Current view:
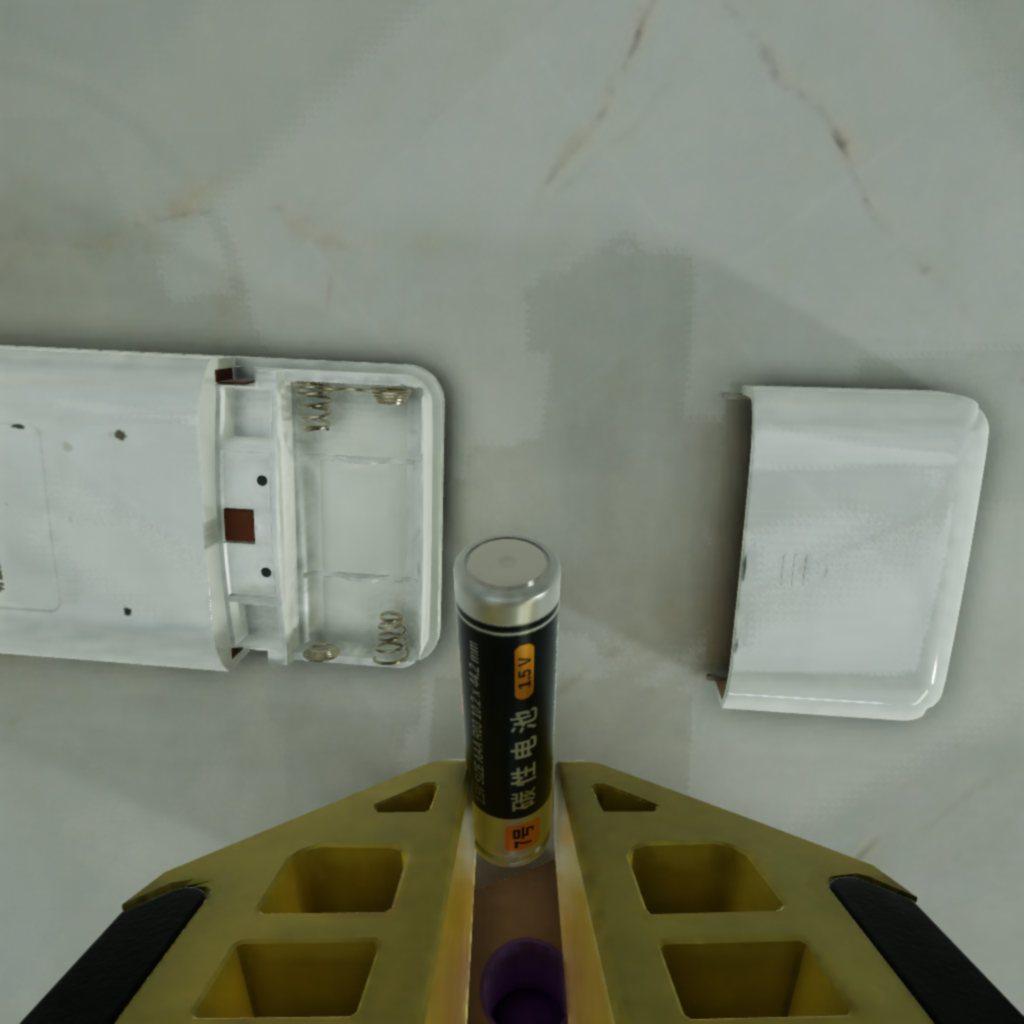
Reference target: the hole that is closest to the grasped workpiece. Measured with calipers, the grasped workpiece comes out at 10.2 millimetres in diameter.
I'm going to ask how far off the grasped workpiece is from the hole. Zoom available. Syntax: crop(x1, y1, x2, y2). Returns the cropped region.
crop(270, 454, 840, 1024)
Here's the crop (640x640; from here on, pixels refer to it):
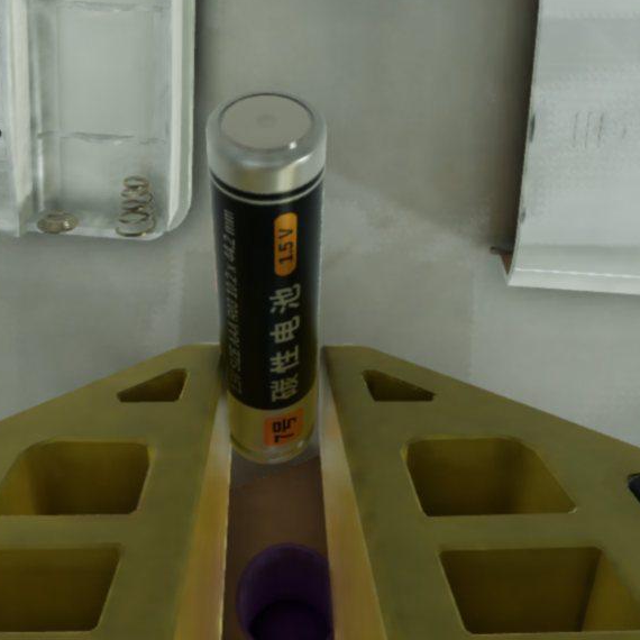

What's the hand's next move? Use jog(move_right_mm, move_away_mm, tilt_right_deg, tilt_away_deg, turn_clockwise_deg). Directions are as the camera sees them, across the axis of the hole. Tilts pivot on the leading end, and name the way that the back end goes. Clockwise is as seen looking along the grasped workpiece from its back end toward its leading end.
jog(2.0, -7.6, 0, -1, 0)
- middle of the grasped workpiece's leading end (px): [270, 429]
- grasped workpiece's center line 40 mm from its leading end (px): [266, 162]
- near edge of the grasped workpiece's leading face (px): [270, 471]
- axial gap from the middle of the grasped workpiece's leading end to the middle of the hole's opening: 2.46 cm
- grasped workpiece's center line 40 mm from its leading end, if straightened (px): [262, 167]
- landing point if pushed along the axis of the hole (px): [272, 535]
